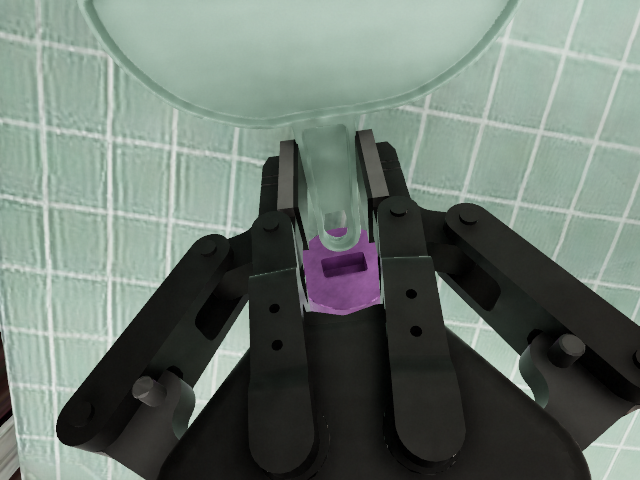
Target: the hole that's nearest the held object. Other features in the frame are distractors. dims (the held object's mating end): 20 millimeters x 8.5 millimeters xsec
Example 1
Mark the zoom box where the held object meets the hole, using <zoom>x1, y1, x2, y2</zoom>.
<zoom>240, 120, 450, 330</zoom>
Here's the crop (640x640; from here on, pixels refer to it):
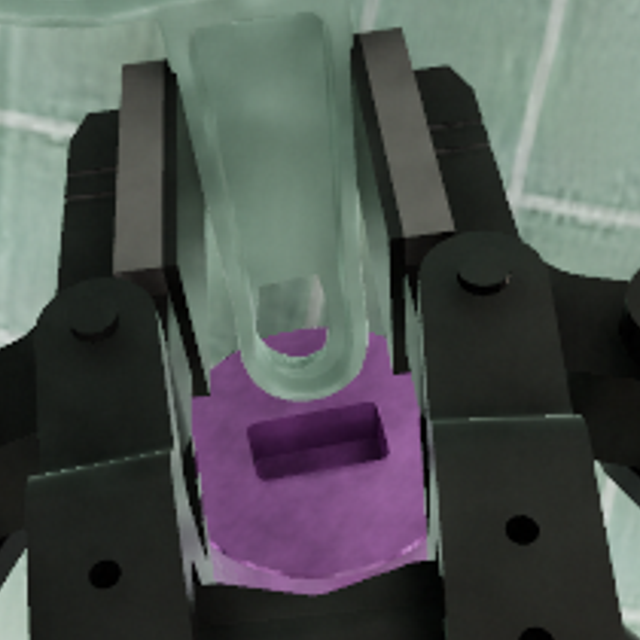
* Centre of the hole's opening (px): (316, 440)
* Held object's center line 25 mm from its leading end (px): (294, 289)
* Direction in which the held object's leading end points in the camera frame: [0.13, 0.59, 0.80]
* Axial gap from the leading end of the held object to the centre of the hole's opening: 16.7 mm
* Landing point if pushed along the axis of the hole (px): (315, 440)

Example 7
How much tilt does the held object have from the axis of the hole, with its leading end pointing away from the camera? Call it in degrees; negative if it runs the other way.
+3

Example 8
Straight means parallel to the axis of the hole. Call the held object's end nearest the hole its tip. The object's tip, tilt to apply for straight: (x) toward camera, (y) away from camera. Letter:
x
